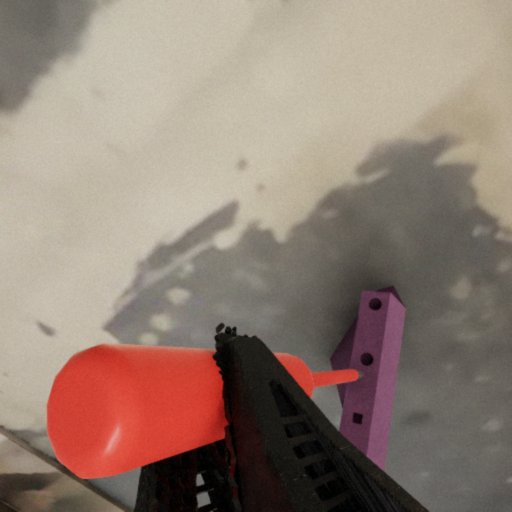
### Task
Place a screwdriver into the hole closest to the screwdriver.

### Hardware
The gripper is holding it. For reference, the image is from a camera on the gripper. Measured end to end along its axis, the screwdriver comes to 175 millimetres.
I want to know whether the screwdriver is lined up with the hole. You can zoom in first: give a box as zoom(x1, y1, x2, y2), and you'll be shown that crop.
zoom(310, 310, 410, 410)
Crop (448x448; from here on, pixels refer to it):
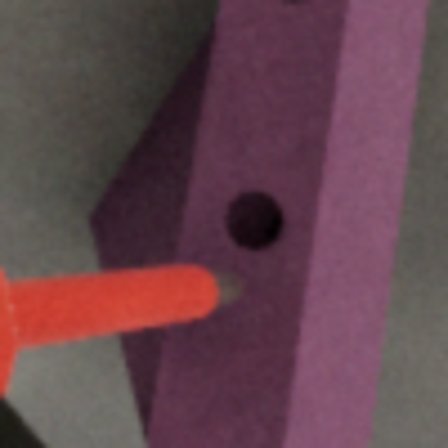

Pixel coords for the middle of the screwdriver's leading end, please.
(229, 286)

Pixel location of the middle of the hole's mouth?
(253, 220)

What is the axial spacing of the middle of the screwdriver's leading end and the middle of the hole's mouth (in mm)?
6.2

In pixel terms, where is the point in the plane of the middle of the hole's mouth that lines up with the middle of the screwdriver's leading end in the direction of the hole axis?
(246, 293)

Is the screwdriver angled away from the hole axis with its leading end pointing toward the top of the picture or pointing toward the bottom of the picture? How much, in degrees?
8.4 deg up

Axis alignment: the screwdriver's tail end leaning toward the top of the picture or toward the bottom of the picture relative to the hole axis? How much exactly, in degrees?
8.4 deg down

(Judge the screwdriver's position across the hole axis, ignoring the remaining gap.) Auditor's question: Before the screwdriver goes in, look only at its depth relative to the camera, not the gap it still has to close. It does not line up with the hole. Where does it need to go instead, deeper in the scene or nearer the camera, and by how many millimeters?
Deeper in the scene, 2.6 mm

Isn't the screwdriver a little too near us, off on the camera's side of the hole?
Yes

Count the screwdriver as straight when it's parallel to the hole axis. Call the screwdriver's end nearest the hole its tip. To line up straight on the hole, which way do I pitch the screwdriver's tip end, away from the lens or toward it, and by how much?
Toward the lens, 5.2°
